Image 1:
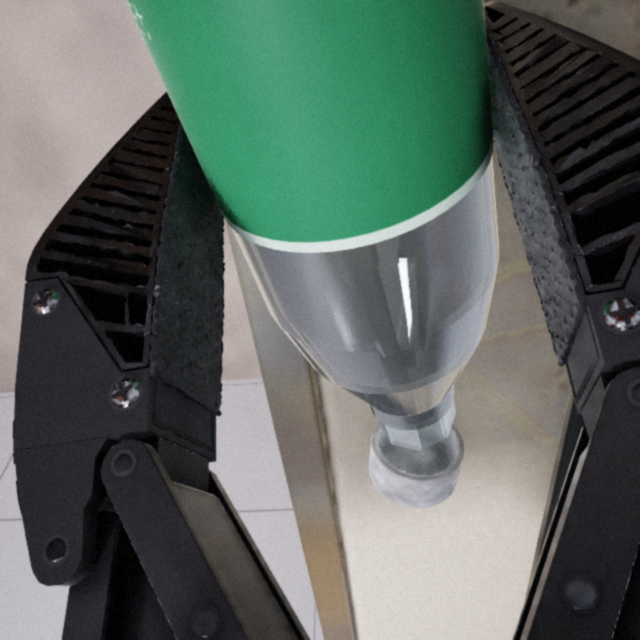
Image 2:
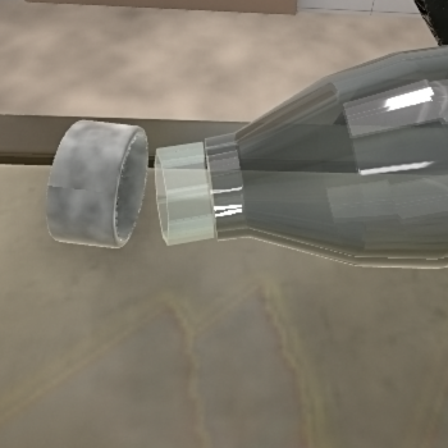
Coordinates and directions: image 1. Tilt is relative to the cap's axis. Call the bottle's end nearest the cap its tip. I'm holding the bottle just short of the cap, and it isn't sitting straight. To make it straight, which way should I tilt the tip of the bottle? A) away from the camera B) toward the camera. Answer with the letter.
B

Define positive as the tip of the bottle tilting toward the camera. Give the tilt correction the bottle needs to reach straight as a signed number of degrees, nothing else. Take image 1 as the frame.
9

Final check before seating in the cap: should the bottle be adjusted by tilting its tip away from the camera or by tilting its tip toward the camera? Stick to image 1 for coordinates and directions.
It should be adjusted by tilting its tip 9° toward the camera.

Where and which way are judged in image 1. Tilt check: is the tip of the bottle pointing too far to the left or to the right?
right

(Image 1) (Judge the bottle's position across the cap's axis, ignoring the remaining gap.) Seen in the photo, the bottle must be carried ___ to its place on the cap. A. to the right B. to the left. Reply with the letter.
A

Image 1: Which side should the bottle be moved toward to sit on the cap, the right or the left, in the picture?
right

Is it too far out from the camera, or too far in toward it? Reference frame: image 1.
Too far out from the camera, 3.5 mm.

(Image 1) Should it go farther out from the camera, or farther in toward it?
Farther in toward the camera, 3.5 mm.

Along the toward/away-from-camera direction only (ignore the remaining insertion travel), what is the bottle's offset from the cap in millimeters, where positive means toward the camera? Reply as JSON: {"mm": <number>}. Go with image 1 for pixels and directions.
{"mm": -3.5}
